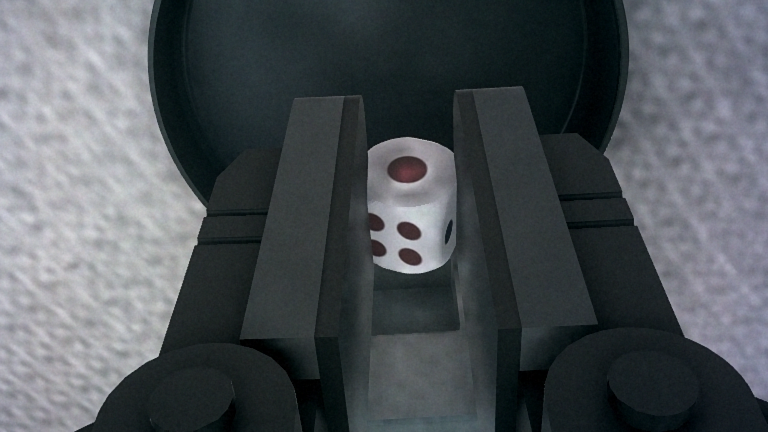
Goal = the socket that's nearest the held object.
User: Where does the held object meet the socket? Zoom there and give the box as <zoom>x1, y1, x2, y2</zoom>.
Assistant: <zoom>200, 72, 560, 432</zoom>
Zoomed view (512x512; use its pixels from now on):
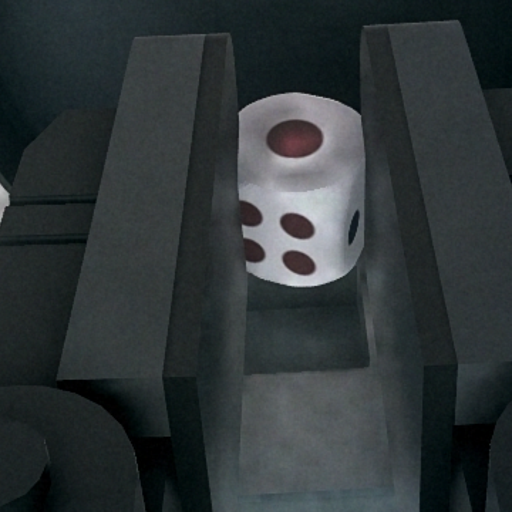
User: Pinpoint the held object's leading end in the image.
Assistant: [299, 236]
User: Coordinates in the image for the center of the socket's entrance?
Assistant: [299, 318]
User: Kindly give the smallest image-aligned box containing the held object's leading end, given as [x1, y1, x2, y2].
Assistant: [211, 177, 382, 302]
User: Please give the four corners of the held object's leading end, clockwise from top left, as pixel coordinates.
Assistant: [260, 177], [382, 206], [341, 302], [211, 268]
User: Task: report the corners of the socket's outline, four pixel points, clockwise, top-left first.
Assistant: [233, 271], [358, 264], [370, 367], [235, 375]
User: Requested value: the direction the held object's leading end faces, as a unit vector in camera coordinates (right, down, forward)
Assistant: [0.05, 0.69, 0.72]
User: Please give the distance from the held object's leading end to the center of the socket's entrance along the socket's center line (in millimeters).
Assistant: 20 mm
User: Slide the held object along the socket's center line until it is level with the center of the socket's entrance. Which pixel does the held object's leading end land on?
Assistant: [304, 376]
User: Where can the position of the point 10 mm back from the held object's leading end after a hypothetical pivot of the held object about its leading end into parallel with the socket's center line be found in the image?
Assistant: [295, 149]
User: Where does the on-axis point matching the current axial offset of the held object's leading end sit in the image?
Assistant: [293, 177]
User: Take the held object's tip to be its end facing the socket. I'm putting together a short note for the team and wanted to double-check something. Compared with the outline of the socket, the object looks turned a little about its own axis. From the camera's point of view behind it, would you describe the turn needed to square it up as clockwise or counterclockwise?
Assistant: Counterclockwise
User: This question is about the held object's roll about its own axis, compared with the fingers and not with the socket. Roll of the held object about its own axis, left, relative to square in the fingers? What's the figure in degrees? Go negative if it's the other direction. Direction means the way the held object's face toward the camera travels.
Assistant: 21
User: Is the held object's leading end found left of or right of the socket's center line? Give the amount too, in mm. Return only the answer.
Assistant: 0 mm
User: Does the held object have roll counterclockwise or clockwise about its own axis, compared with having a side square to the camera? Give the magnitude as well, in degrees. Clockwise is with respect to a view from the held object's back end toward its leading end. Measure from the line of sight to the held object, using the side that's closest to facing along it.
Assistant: clockwise, 22°
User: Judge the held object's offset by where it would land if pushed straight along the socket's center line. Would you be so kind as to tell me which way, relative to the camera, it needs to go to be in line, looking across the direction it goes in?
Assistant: Away from the camera
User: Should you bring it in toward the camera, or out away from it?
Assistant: Out away from it
